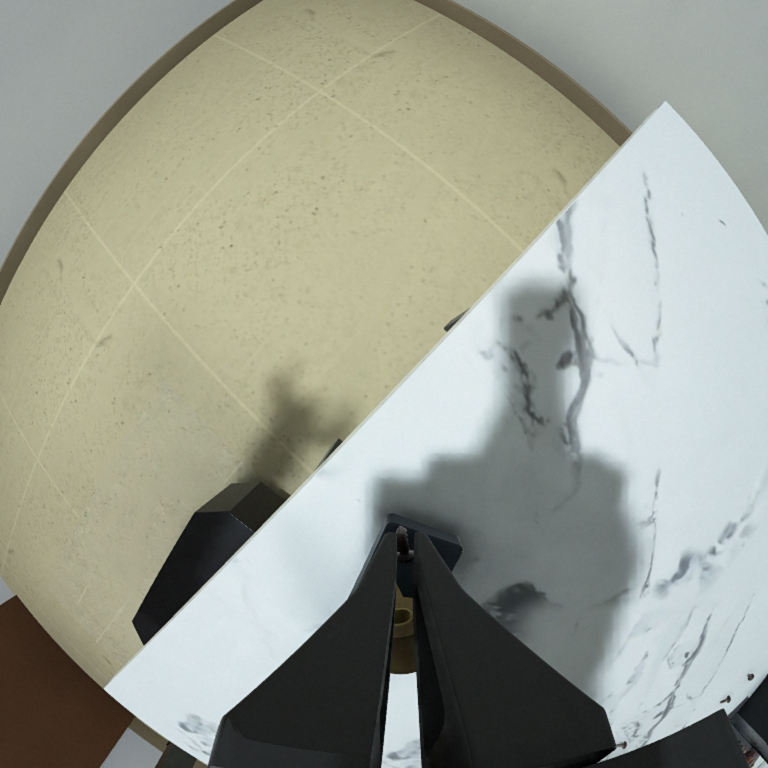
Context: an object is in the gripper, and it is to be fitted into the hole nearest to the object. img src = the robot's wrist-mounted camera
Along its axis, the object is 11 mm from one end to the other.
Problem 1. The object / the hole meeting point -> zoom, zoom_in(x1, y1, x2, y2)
zoom_in(320, 500, 490, 670)
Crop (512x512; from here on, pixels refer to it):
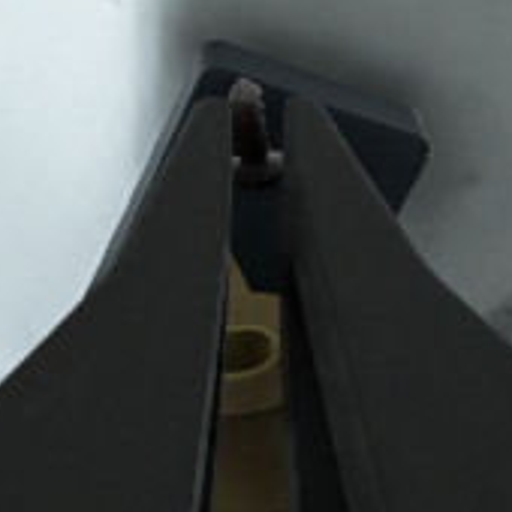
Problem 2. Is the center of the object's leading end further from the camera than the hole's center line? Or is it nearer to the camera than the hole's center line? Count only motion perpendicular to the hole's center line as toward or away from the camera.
nearer
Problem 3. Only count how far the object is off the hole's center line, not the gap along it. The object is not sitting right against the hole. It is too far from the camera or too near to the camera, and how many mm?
Too near to the camera, by 4.2 mm.
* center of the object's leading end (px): (258, 184)
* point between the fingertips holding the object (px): (255, 142)
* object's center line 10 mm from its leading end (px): (244, 92)
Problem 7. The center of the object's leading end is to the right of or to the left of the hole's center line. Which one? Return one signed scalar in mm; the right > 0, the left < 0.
4.6
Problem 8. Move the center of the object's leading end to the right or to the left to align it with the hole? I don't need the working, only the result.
left
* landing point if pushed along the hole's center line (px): (282, 367)
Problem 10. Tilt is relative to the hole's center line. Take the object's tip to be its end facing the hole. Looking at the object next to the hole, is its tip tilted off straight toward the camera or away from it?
Its tip is tilted off toward the camera.
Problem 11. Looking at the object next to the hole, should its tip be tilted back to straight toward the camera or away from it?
Its tip should be tilted back away from the camera.
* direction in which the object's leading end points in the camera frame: [0.14, 0.99, -0.04]
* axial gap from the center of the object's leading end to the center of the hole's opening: 23.9 mm
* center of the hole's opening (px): (236, 350)
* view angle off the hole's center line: 52°
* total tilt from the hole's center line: 6°
